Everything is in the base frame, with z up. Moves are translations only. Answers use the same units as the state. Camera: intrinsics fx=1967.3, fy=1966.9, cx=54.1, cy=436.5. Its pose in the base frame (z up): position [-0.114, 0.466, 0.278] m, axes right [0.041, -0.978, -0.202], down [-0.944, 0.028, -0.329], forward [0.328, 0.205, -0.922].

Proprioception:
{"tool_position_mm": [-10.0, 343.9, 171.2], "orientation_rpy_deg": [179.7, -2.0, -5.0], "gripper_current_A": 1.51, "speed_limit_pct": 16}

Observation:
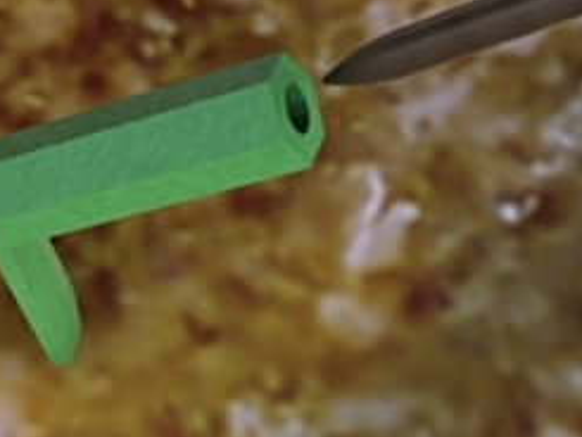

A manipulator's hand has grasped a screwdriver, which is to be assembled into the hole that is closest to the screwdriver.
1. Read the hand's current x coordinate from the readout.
-10.0

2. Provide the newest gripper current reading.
1.51 A

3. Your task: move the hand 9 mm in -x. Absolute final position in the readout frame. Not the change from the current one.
[-19.0, 343.9, 171.2]
